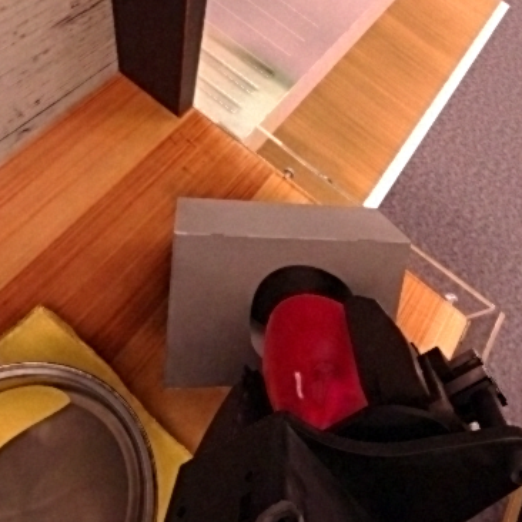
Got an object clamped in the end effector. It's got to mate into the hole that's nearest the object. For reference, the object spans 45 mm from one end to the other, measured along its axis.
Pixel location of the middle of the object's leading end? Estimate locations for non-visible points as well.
x=315, y=344

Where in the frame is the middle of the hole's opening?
x=301, y=316

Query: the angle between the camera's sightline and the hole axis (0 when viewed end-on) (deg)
35°

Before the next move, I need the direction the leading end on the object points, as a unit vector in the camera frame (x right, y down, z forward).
[0.03, -0.26, 0.96]

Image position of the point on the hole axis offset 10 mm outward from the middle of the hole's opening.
x=307, y=331

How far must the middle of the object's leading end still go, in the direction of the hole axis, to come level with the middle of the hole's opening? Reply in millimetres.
11 mm

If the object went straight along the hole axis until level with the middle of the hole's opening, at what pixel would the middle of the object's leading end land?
x=308, y=327

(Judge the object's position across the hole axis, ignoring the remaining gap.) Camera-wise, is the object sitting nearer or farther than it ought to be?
farther

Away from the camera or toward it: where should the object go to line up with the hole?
Toward it

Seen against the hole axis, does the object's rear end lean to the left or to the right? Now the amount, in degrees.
left, 12°

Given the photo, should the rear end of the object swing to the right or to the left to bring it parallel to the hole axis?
right
